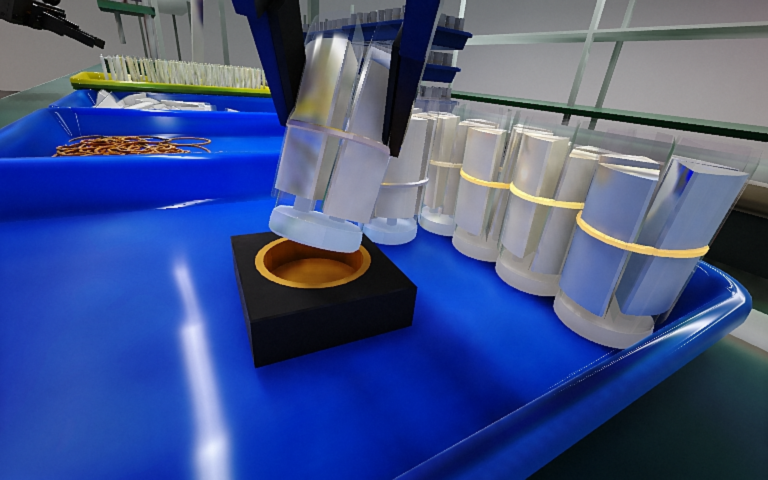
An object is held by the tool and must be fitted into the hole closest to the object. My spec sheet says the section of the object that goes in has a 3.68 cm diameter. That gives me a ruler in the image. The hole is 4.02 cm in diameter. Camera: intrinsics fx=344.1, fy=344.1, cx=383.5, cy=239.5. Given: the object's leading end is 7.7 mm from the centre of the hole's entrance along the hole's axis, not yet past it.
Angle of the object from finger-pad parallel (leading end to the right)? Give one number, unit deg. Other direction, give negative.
0
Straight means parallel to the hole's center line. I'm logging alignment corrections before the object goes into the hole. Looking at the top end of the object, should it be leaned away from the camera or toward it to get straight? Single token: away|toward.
toward
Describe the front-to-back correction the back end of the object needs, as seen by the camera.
Leaning toward the camera
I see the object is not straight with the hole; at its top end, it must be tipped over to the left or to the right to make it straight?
It must be tipped to the left.
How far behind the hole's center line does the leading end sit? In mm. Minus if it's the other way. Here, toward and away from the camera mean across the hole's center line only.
0.4
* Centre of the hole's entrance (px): [314, 256]
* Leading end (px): [314, 239]
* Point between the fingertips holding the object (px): [345, 125]
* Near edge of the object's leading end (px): [318, 248]
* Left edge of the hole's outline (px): [263, 257]
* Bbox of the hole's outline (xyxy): [263, 236, 363, 283]
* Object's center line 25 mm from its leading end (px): [330, 179]
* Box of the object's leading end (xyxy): [267, 226, 357, 253]
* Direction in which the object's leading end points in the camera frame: [-0.28, 0.96, 0.10]
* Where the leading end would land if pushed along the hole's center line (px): [314, 256]
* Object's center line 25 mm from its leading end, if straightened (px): [314, 178]
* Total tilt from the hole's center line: 22°
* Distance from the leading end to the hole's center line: 0.4 mm
